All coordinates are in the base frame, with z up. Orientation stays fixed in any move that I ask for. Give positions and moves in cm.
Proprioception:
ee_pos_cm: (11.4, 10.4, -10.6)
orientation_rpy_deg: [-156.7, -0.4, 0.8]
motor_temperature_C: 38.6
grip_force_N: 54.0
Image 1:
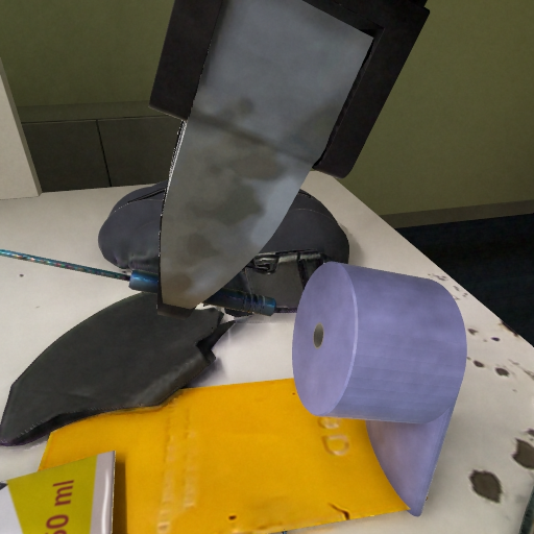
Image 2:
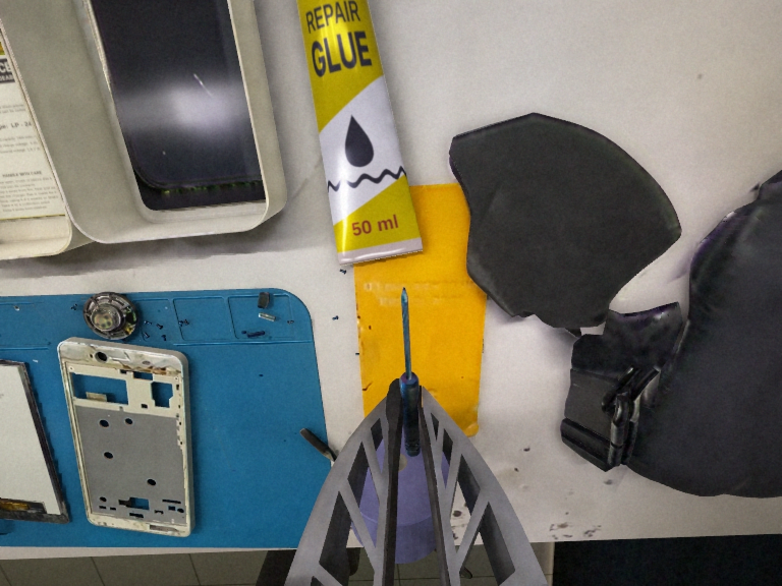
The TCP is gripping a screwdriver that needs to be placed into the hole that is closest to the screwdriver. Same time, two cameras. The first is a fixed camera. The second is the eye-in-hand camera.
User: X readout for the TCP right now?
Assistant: 11.4 cm

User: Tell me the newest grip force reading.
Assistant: 54.0 N
